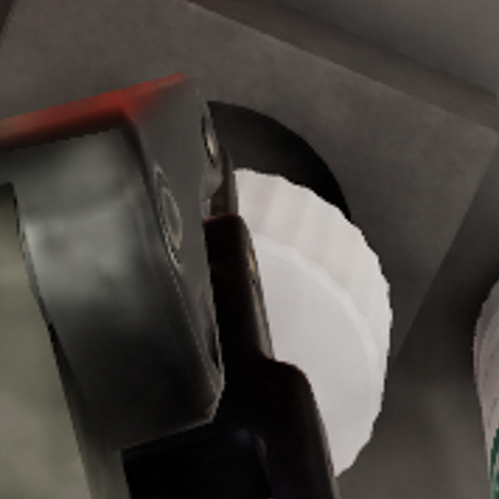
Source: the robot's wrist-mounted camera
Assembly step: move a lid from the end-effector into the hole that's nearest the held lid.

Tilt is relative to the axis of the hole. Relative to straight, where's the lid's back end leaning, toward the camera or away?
It's leaning away from the camera.
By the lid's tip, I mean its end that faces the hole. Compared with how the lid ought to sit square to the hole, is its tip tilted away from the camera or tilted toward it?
Toward it
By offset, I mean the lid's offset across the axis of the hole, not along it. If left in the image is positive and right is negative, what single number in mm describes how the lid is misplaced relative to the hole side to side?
-9.1 mm
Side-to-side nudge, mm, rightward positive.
-9.1 mm
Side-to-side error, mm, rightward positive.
9.1 mm
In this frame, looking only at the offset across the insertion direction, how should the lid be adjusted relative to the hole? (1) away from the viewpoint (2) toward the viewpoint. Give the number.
2
